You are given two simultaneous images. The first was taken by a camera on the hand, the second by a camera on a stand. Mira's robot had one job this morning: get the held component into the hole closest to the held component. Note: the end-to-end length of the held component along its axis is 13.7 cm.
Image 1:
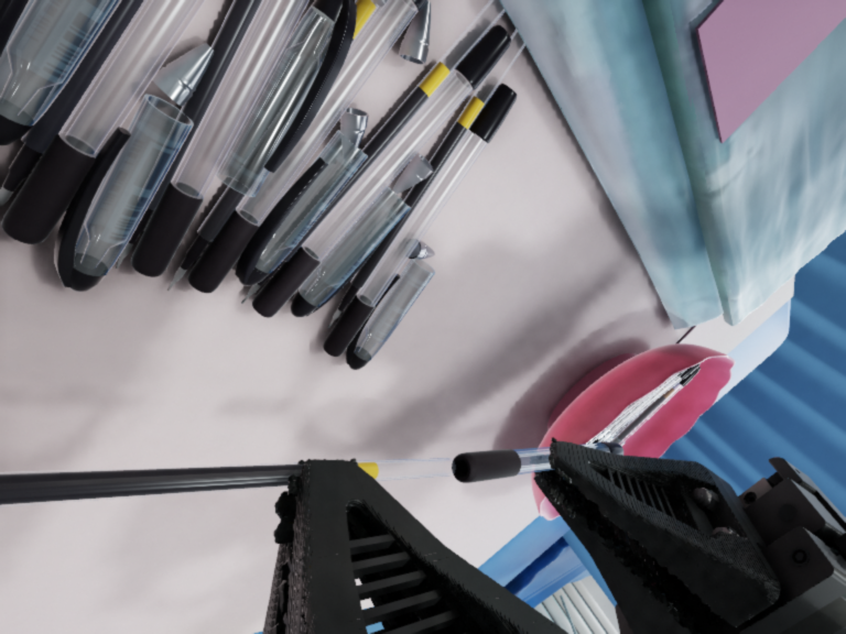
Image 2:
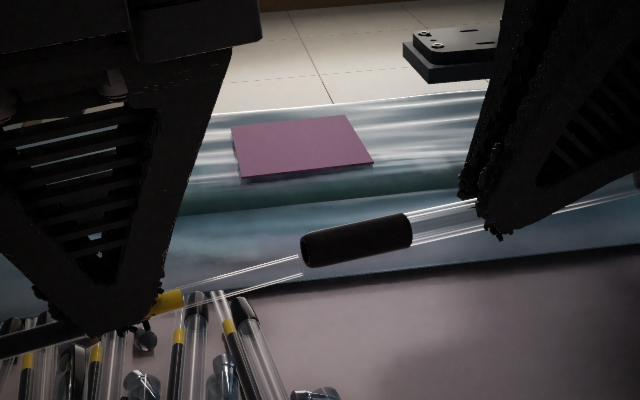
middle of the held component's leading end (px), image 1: (449, 466)
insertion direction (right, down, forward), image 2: [0.93, -0.23, 0.28]
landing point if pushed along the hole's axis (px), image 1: (454, 466)
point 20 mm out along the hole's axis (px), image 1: (415, 471)
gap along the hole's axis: 2.4 mm
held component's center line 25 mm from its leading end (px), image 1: (390, 469)
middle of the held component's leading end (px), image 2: (300, 265)
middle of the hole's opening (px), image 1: (461, 468)
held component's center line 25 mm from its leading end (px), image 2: (205, 291)
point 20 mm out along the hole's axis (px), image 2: (230, 272)
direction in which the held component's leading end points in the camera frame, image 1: [0.73, 0.18, 0.66]
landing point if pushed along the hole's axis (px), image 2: (308, 262)
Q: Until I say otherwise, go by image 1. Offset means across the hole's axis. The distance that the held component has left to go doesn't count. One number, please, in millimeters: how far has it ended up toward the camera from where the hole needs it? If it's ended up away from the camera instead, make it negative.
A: -2.9 mm
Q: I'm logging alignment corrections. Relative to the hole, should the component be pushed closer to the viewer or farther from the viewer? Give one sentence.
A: It should be pushed closer to the viewer.
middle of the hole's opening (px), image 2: (305, 251)
